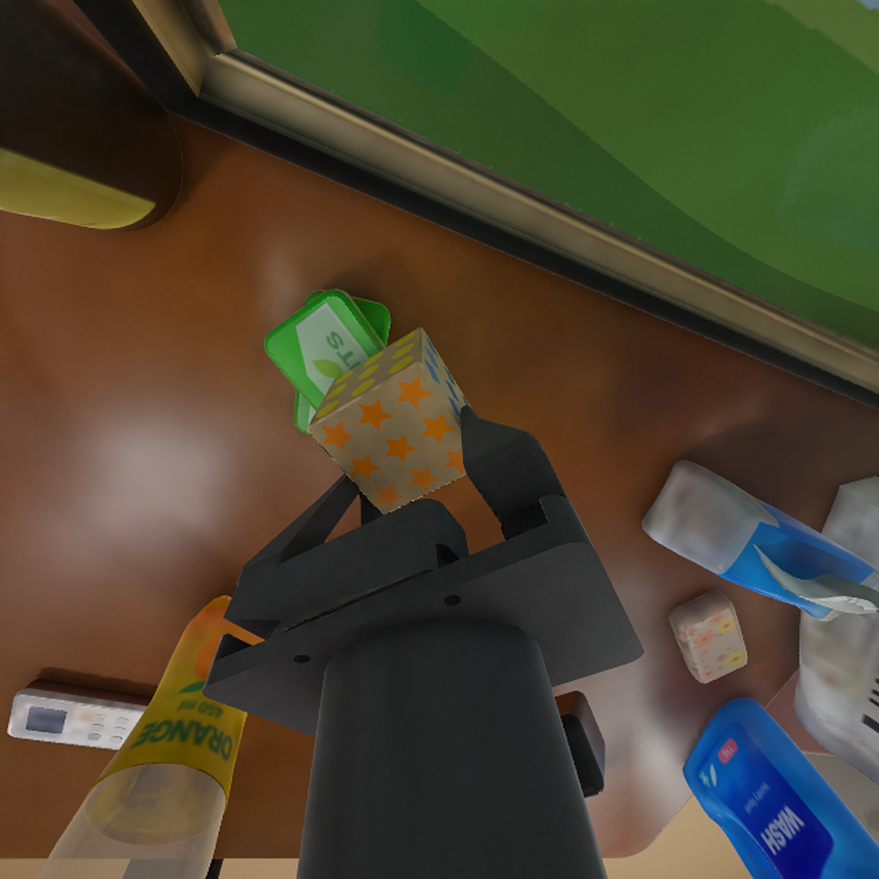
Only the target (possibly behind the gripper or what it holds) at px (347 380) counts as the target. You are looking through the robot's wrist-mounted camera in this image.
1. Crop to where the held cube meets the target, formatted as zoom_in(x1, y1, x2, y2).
zoom_in(20, 100, 520, 600)
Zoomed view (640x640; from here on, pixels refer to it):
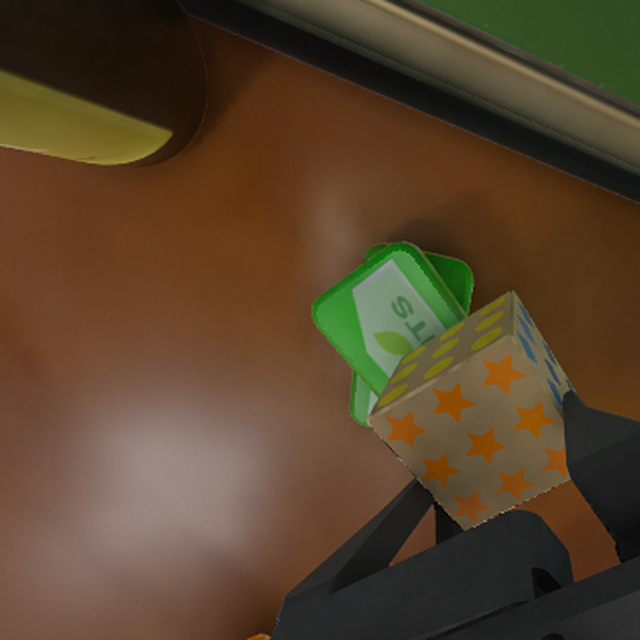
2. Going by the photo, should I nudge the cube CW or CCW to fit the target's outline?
Nudge it 2° CCW.
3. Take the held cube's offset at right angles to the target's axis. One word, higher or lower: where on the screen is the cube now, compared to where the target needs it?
lower
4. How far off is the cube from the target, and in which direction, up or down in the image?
7.0 mm down
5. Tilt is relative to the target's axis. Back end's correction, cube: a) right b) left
a
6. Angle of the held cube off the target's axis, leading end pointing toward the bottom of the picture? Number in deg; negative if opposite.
-8
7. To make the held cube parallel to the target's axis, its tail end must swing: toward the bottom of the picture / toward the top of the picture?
up
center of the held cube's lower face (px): [492, 378]
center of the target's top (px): [418, 358]
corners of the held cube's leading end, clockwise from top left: [400, 357], [513, 288], [579, 397], [475, 453]
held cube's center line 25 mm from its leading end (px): [489, 404]
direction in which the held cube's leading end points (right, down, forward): [-0.03, -0.50, 0.87]
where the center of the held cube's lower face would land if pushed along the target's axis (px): [491, 371]
